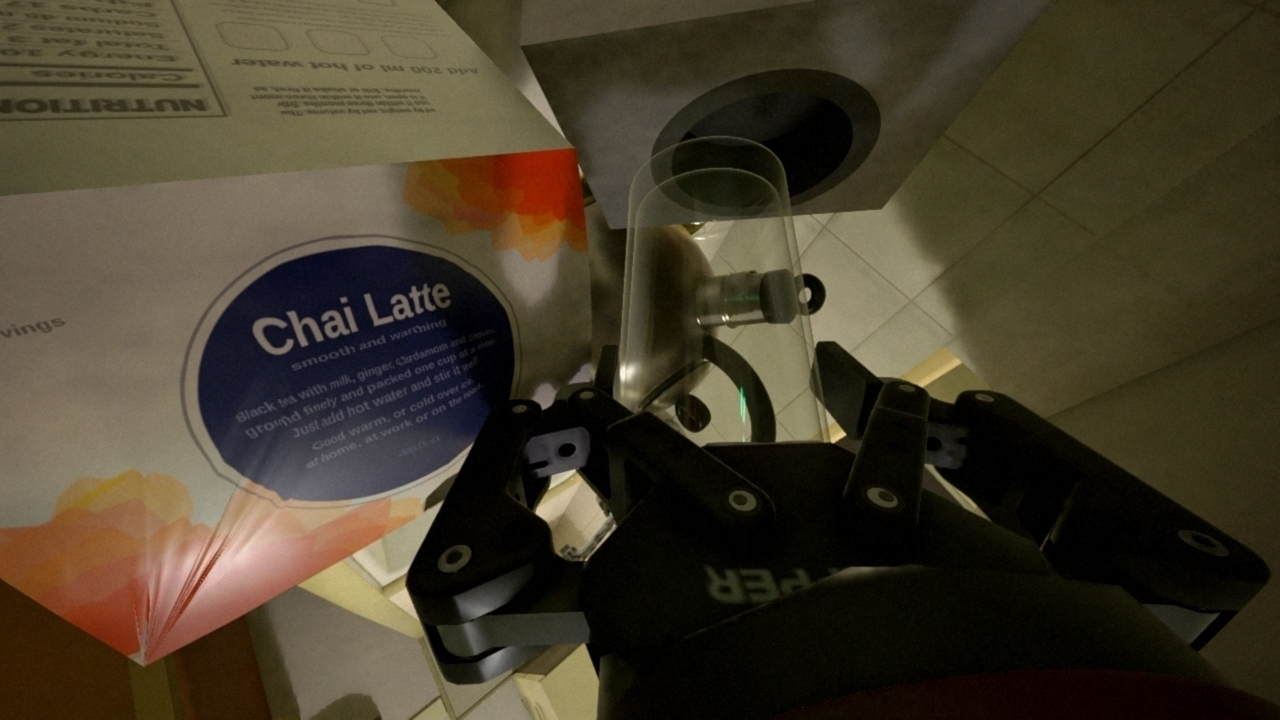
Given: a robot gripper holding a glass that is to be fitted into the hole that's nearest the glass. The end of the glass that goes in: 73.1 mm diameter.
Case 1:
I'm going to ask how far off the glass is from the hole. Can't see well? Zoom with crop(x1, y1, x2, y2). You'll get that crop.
crop(400, 20, 990, 610)
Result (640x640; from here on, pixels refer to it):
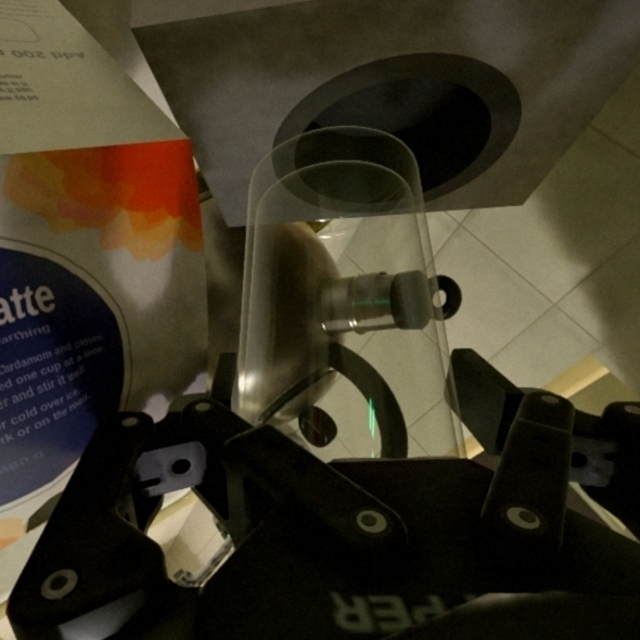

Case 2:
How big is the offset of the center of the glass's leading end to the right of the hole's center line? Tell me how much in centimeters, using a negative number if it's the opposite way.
-2.31

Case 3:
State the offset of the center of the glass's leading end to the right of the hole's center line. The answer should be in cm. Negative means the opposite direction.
-2.31

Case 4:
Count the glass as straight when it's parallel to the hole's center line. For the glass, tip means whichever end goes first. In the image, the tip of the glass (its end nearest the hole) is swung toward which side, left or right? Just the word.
left

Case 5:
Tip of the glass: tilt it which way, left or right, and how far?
2° to the right

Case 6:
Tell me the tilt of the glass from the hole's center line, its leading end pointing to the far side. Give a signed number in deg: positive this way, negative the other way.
1

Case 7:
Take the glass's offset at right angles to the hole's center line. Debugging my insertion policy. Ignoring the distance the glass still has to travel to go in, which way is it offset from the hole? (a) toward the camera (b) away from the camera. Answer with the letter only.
b

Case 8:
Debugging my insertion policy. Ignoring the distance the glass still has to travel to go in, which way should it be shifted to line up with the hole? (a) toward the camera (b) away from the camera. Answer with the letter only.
a

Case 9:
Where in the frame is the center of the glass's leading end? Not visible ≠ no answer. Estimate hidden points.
(330, 179)

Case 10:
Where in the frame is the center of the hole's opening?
(387, 154)

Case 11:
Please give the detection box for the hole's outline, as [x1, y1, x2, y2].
[294, 78, 491, 203]

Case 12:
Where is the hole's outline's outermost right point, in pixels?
(488, 139)

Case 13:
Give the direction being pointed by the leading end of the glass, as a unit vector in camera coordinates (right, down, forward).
[-0.02, -0.98, 0.17]

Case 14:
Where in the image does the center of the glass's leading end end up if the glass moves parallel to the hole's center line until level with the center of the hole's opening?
(330, 165)
